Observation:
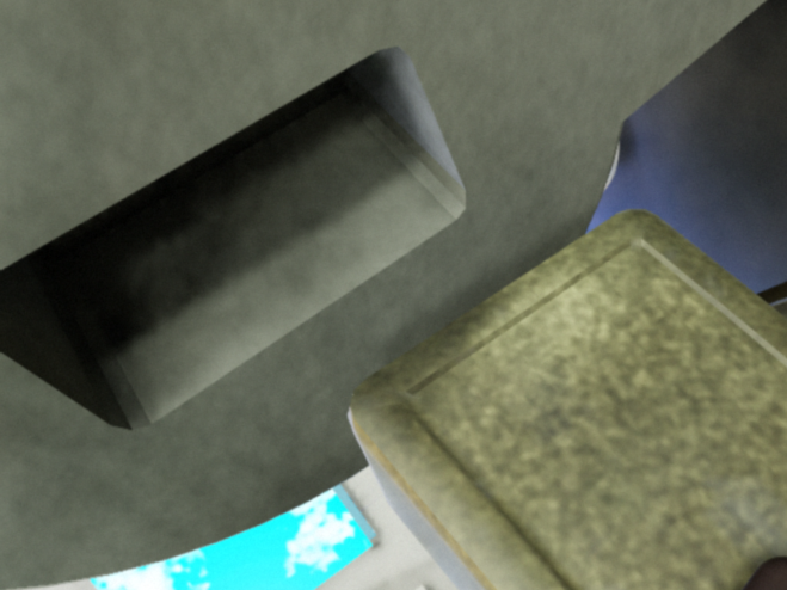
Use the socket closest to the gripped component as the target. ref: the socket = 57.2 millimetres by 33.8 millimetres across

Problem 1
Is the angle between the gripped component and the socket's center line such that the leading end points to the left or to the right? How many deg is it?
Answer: Left, 1 deg

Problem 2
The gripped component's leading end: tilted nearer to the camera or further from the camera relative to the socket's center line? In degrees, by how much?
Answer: Nearer, 4 deg

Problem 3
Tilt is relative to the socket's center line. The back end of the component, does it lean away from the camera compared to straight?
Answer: Yes

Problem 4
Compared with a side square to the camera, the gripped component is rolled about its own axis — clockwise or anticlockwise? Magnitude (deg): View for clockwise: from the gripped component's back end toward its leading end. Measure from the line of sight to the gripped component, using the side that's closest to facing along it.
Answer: Clockwise, 19 deg

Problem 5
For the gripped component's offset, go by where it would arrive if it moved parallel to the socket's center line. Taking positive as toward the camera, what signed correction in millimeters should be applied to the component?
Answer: +27.9 mm

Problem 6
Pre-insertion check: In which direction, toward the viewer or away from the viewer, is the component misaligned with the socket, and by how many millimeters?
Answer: Away from the viewer, 27.9 mm

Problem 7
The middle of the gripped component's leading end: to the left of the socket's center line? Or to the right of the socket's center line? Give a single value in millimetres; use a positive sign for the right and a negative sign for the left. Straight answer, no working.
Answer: 18.2

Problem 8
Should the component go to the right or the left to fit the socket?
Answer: It should go to the left.

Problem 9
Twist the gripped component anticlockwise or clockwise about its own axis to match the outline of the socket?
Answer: Anticlockwise

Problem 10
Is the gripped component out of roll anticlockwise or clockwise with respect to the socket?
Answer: Clockwise

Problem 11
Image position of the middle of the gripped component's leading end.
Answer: [507, 339]

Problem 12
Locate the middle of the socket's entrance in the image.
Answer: [259, 248]

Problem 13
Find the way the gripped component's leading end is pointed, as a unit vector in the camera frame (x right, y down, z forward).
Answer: [-0.65, -0.62, 0.43]

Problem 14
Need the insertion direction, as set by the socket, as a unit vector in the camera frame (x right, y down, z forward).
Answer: [-0.63, -0.61, 0.48]

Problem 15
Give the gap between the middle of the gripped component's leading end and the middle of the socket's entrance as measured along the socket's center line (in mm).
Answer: 17.1 mm

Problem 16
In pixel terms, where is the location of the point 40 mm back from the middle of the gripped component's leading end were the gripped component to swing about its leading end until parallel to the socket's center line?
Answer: [684, 538]

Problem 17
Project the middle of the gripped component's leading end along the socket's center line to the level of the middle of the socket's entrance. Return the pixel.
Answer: [446, 271]
